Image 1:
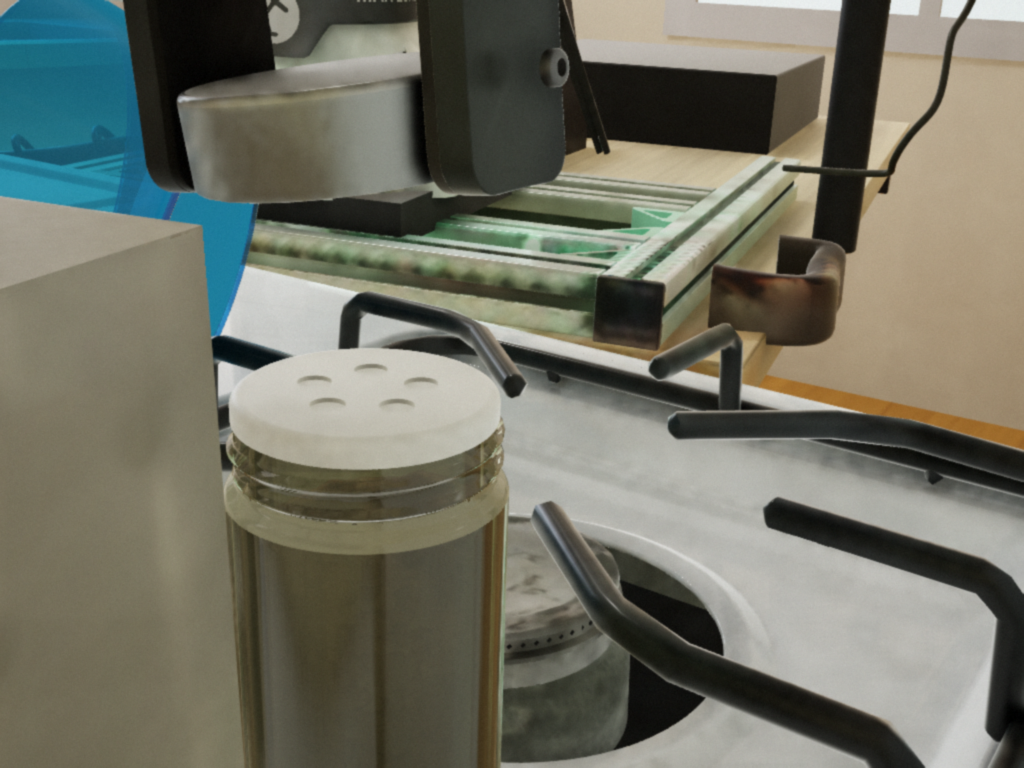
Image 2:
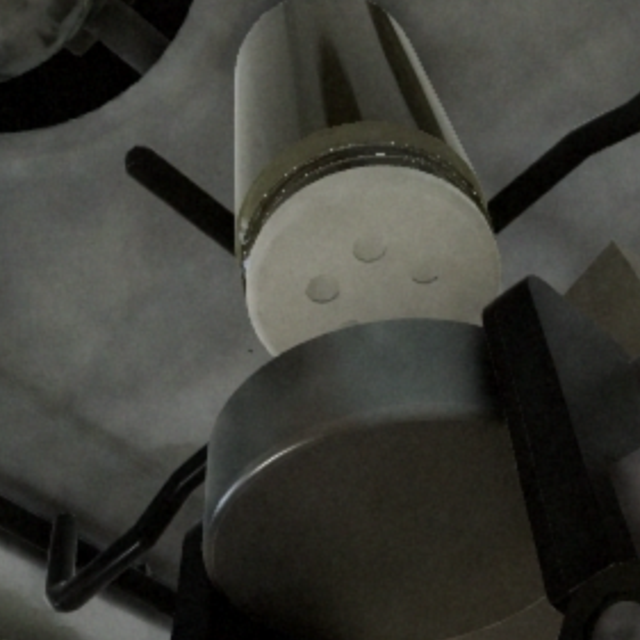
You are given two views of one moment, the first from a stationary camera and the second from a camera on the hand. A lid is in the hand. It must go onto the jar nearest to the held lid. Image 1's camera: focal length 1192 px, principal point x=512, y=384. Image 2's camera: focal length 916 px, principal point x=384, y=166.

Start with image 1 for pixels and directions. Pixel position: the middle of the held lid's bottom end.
x=358, y=167

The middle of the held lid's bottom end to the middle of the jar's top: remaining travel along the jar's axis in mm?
31.8 mm

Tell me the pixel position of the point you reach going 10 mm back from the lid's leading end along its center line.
x=346, y=94

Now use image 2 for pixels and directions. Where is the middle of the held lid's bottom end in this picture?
x=393, y=448

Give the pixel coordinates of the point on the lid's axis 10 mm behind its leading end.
x=404, y=522

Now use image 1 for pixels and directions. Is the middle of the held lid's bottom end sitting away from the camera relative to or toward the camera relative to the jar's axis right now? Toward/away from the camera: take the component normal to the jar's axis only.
away

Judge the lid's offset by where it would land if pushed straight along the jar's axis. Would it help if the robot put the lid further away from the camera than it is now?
No

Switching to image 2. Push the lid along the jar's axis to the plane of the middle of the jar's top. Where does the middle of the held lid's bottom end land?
x=361, y=297

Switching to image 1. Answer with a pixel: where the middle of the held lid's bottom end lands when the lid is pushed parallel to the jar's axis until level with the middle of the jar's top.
x=360, y=382

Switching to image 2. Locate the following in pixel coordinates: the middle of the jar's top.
x=376, y=293

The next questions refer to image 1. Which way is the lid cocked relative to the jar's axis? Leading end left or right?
right

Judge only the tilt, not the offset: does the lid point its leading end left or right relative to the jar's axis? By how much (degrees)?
right, 8.2 degrees

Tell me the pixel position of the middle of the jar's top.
x=366, y=387

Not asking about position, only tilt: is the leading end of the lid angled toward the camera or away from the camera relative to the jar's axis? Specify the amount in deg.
toward, 1.0 degrees

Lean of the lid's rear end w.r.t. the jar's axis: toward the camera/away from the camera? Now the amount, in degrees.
away, 1.0 degrees

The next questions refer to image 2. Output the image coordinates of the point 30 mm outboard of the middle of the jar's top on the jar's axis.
x=410, y=432

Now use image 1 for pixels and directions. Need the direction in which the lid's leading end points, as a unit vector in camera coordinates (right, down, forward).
[0.11, 0.93, 0.34]

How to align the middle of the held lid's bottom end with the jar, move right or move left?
right

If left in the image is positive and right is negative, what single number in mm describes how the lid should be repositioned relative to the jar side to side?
-0.8 mm

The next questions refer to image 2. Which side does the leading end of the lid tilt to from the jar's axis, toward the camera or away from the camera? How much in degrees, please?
toward, 7.6 degrees

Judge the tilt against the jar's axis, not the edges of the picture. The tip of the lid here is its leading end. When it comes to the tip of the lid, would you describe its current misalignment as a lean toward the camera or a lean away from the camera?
Toward
